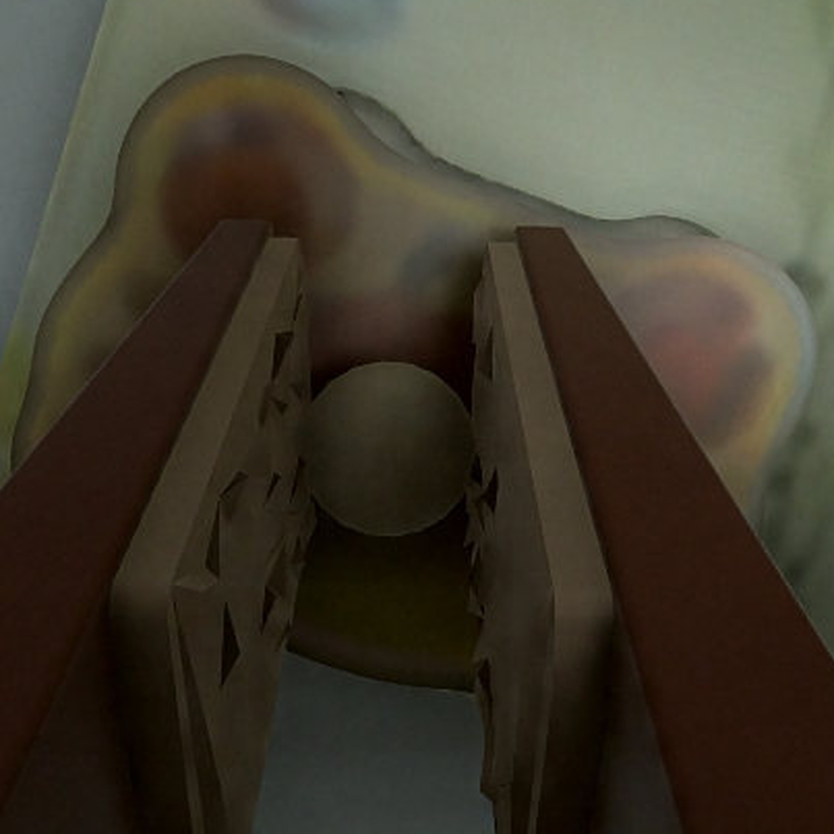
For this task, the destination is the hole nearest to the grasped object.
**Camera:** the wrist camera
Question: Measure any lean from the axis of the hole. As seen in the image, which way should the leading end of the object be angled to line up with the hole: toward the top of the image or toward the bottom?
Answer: top
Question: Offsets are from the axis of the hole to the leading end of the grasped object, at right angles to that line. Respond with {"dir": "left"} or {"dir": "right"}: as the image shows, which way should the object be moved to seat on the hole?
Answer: {"dir": "right"}
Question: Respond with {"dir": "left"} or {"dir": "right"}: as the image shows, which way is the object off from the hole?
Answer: {"dir": "left"}
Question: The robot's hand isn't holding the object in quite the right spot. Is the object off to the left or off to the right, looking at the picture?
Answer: It's off to the left.
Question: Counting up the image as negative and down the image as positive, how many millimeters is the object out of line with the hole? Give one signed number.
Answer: +1.9 mm
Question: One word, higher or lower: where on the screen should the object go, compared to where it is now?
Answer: higher
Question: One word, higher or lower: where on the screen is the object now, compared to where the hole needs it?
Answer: lower
